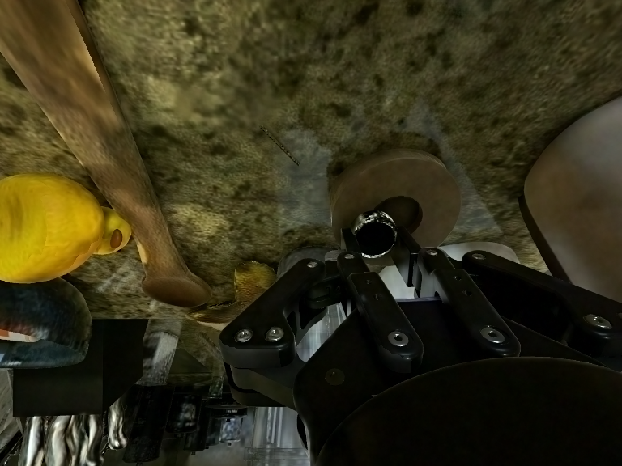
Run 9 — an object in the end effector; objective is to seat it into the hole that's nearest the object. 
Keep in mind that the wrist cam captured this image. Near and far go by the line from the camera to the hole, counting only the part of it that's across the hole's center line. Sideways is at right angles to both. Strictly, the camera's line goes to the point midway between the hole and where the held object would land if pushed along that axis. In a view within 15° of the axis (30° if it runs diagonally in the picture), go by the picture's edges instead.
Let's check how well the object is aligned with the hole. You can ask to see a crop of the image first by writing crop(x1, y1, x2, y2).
crop(270, 150, 440, 320)
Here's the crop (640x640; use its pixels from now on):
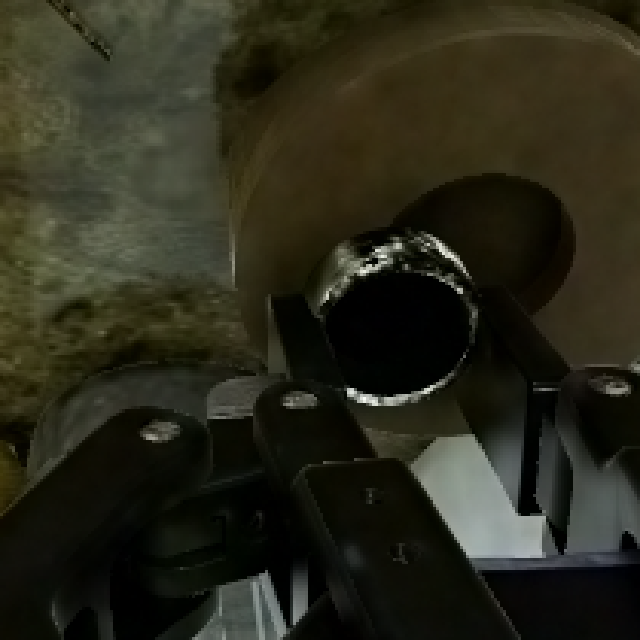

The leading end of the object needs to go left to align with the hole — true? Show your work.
Leading end at [384, 300], hole at [473, 262]
Gap along the axis ≈ 2.7 mm
Pushed straight in, it lands at [381, 291]
Its miss has a component of 96.7 px left
Scale that way ≈ 6.12 px/mm
Offset = 96.7 / 6.12 = 15.8 mm
Final answer: No

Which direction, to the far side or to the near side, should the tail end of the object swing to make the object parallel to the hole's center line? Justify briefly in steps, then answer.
Leading end at [384, 300]
10 mm back along its center line: [395, 333]
If it were straight, that would be at [396, 335]
The difference has a component of 2.8 px to the near side
At about 4.9 px/mm, that's 2.8 / 4.9 = 0.6 mm
Its tail end leans asin(0.6 / 10) = 3° that way, so its leading end points to the far side
Final answer: Far side
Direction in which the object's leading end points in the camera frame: [0.01, -0.53, 0.85]
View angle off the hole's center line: 37 deg
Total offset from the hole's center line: 15.9 mm
